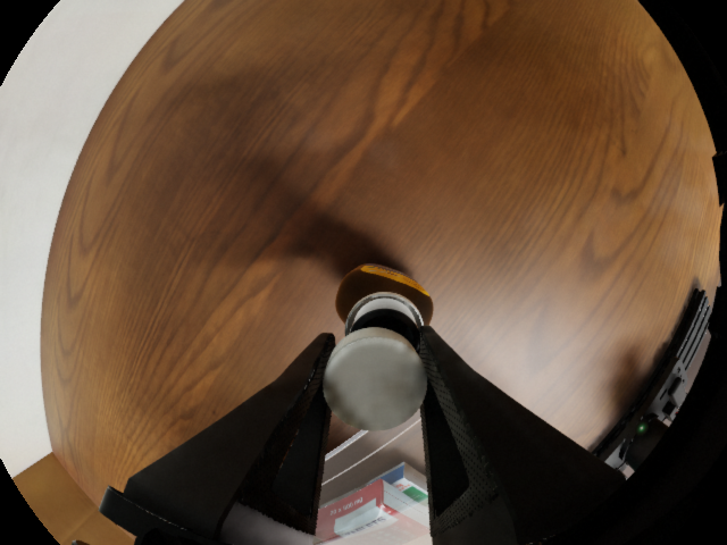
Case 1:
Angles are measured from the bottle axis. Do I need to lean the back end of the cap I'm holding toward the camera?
No.
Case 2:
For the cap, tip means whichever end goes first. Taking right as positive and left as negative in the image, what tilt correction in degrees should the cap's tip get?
4°
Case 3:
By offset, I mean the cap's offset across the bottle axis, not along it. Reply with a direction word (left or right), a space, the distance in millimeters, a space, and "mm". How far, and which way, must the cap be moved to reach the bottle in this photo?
right 3.0 mm
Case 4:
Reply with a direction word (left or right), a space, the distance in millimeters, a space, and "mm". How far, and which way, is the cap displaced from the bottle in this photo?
left 3.0 mm
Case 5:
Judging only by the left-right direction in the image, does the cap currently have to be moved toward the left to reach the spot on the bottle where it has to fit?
No
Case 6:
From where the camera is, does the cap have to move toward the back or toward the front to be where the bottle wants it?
front
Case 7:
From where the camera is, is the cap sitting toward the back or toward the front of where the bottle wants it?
back
